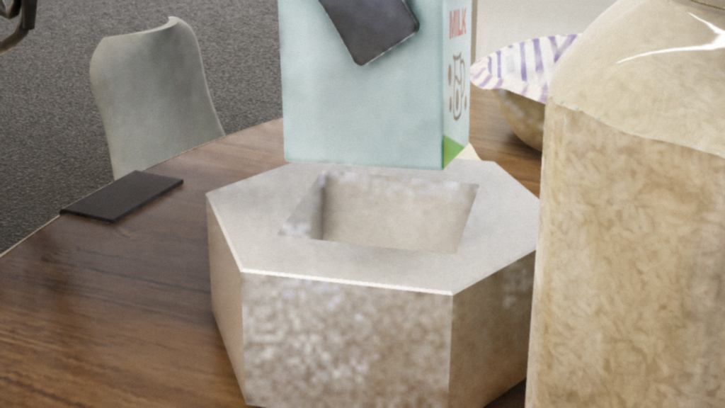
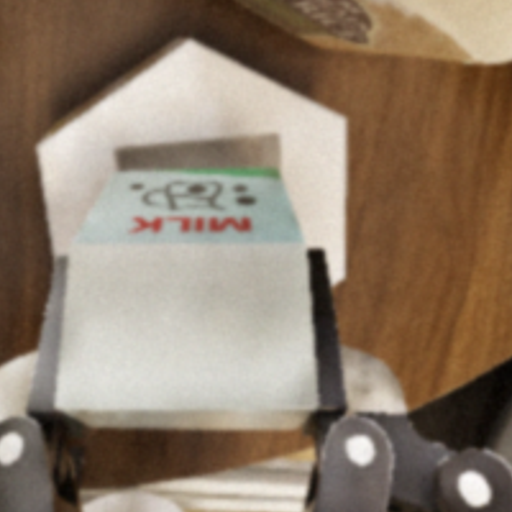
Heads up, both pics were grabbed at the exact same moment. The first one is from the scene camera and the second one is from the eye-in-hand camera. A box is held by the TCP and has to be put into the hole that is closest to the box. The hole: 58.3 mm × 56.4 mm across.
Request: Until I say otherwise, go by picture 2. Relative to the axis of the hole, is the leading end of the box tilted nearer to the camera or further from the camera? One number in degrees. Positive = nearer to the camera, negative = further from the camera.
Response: 0

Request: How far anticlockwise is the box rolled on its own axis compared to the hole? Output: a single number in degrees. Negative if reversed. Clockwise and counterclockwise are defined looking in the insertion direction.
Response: -1

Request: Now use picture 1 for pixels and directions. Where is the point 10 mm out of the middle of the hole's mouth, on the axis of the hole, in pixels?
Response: (383, 180)

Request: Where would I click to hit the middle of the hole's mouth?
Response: (383, 208)

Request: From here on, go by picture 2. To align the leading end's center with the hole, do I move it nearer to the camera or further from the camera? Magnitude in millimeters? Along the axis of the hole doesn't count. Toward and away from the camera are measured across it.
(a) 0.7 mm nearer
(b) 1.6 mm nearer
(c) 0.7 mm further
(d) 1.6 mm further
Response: a

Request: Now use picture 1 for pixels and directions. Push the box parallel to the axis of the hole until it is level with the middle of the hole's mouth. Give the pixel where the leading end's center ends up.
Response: (380, 203)

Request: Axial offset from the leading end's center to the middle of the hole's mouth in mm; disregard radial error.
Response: 16.8 mm

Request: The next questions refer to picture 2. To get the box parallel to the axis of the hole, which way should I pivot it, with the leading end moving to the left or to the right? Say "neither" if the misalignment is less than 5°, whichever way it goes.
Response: left

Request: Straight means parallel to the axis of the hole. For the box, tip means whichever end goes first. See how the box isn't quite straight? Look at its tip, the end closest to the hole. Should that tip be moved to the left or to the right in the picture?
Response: Left

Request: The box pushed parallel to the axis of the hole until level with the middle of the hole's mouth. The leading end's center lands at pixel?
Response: (192, 223)

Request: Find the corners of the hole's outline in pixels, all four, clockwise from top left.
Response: (111, 147), (280, 132), (284, 279), (129, 298)

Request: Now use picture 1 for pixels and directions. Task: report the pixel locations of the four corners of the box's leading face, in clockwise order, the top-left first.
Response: (282, 167), (329, 140), (469, 145), (443, 173)

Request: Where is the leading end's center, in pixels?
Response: (380, 155)

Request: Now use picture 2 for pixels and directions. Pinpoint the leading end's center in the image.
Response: (198, 241)

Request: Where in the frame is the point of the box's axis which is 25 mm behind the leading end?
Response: (194, 279)

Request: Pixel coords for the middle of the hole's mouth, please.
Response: (203, 217)

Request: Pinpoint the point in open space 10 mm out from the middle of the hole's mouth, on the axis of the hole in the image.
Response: (207, 227)

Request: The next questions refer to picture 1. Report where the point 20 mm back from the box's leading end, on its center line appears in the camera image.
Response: (380, 94)

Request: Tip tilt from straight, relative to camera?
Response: 10° toward the camera.

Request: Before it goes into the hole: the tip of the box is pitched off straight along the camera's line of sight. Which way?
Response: Toward the lens

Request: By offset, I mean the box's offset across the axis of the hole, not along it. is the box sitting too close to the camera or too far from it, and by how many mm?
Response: too far from the camera, 4.4 mm

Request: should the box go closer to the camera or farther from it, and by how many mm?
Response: closer to the camera, 4.4 mm
